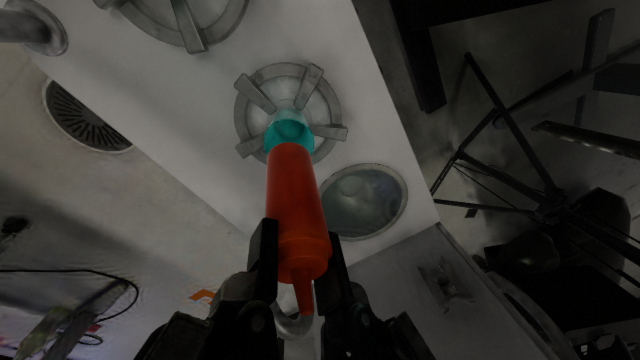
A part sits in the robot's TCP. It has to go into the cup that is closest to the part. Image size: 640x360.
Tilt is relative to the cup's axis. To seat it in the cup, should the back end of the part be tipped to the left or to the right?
left
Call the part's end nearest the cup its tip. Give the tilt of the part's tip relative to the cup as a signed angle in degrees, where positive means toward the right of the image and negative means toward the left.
-2°
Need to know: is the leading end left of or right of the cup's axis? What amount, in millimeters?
0.6 mm right
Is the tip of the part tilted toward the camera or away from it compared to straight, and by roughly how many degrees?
Toward the camera, 12°
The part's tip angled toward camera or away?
toward
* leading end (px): (289, 159)
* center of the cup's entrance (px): (289, 144)
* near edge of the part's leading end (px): (290, 141)
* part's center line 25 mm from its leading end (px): (289, 180)
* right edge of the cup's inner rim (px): (313, 145)
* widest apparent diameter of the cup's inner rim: 49 px
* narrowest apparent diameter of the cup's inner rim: 45 px
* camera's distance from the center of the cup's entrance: 20.2 cm
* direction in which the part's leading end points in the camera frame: [-0.11, -0.68, 0.73]
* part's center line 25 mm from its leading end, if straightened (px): (288, 175)
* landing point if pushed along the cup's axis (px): (289, 144)
